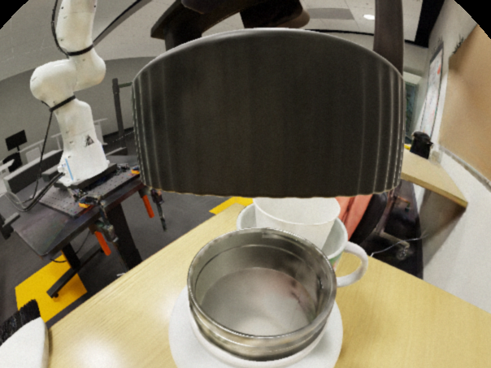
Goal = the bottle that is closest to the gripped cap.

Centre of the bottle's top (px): x=263, y=270
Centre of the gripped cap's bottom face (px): x=270, y=164
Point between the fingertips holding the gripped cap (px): x=253, y=11
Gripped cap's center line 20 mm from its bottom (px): x=268, y=92
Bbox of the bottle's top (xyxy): [186, 226, 337, 340]
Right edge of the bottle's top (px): x=337, y=275
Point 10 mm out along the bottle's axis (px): x=264, y=250
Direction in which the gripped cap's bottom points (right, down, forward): [0.04, 0.90, 0.44]
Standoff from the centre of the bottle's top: 41.0 mm
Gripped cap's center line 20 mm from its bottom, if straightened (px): x=273, y=91
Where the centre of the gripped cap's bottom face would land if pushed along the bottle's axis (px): x=262, y=270
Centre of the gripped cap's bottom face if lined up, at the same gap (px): x=271, y=164

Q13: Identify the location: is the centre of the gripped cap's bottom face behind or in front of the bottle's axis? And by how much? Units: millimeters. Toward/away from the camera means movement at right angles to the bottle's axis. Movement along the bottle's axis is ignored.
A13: 0.0 mm

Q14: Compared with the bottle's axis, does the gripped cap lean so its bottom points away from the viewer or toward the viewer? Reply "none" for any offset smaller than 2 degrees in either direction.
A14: Toward
